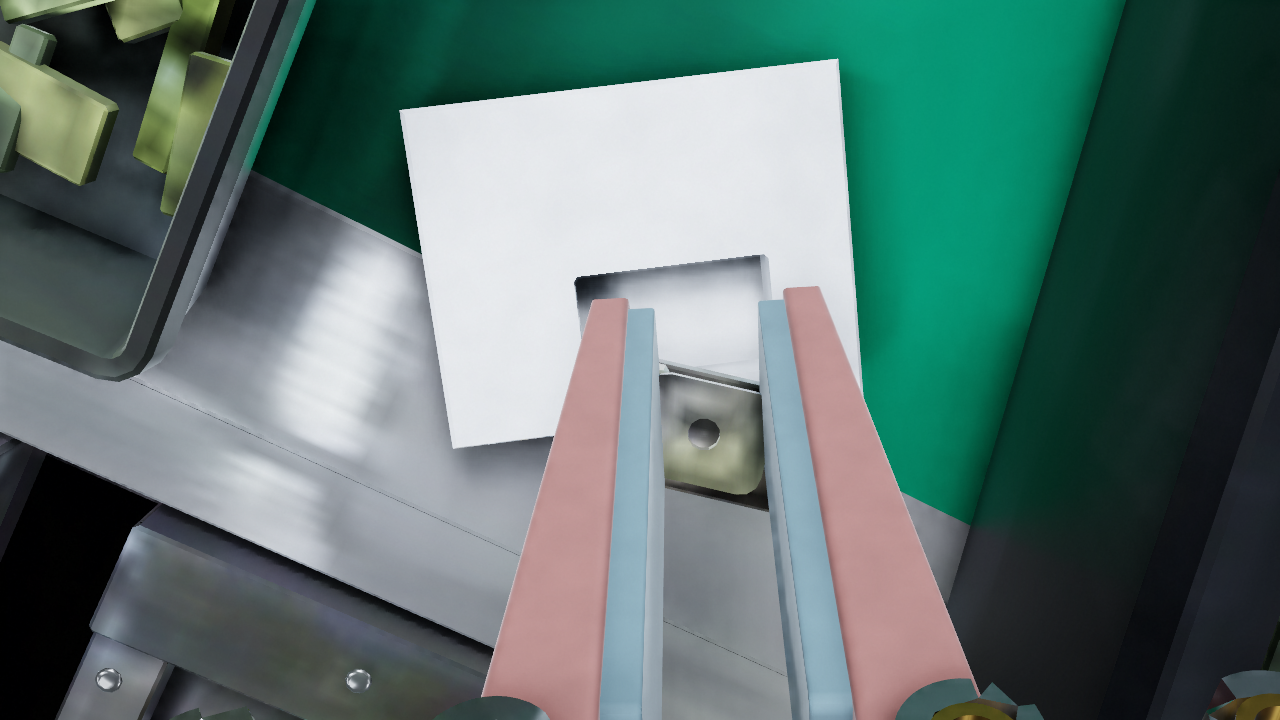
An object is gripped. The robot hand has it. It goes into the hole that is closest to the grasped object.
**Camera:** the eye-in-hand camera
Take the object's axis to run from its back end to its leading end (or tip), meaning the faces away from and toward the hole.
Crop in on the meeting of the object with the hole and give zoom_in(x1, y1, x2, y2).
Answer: zoom_in(440, 210, 920, 690)
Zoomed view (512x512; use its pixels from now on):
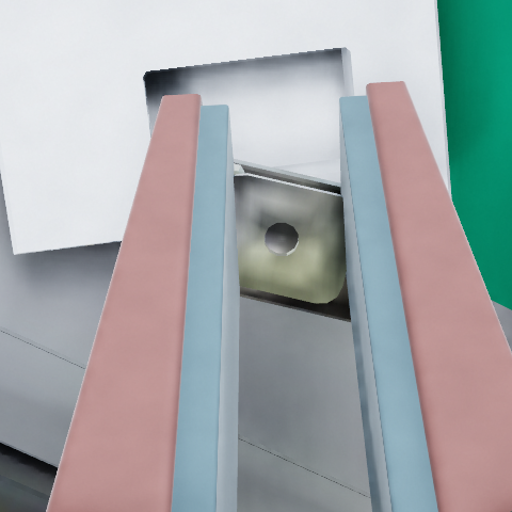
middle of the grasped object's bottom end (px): [270, 231]
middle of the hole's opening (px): [253, 121]
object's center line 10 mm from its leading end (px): [269, 245]
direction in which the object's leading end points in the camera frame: [0.06, -0.09, 0.99]
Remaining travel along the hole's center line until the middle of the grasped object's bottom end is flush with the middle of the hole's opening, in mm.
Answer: Unclear when looking along the axis: probably 12 to 30 mm. A look from the side would help.
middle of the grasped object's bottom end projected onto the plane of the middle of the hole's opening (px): [253, 188]
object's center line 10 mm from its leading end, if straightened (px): [280, 255]
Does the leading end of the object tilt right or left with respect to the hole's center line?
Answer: right
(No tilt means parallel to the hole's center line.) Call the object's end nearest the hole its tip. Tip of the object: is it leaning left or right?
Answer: Right.
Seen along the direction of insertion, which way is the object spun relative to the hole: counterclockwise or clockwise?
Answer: It's spun clockwise.
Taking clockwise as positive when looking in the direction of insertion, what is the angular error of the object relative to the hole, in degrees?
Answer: 19°
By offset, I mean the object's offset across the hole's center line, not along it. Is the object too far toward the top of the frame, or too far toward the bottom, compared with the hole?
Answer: Too far toward the bottom
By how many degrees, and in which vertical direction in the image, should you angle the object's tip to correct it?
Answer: 7° up
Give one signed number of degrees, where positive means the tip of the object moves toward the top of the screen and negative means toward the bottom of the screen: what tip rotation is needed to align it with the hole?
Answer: 7
